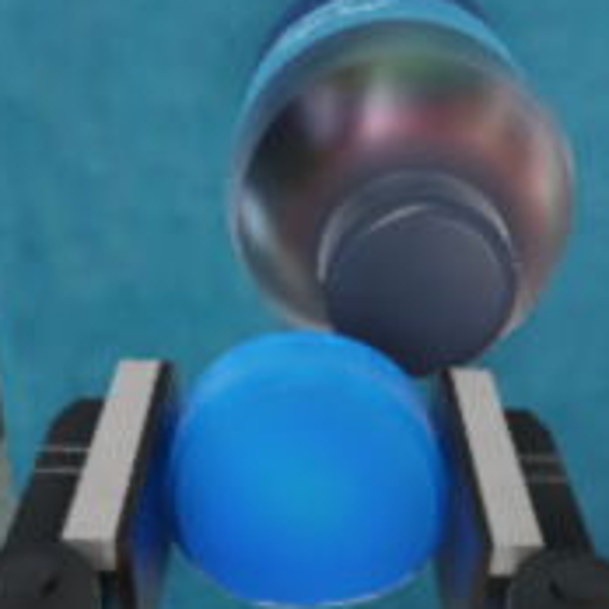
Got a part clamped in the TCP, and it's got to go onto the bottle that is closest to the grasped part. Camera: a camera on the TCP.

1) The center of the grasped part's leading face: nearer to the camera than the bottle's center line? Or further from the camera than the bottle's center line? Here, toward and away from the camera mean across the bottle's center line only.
Further
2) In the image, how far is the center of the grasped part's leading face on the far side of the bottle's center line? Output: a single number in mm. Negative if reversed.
13.7
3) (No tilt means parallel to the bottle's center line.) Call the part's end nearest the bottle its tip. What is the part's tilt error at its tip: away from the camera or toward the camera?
The tip is off by 8° away from the camera.
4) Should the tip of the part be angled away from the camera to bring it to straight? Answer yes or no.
no
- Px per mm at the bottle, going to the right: 7.1
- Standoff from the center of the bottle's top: 17.5 mm
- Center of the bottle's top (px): [422, 296]
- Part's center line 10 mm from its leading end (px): [305, 487]
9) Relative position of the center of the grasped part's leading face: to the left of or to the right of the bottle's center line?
Left
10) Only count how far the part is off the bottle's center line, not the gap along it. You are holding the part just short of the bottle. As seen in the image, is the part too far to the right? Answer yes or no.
No
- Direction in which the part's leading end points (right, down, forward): [-0.06, -0.38, 0.92]
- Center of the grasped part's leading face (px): [305, 455]
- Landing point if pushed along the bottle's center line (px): [307, 392]
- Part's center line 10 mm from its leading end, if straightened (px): [304, 498]
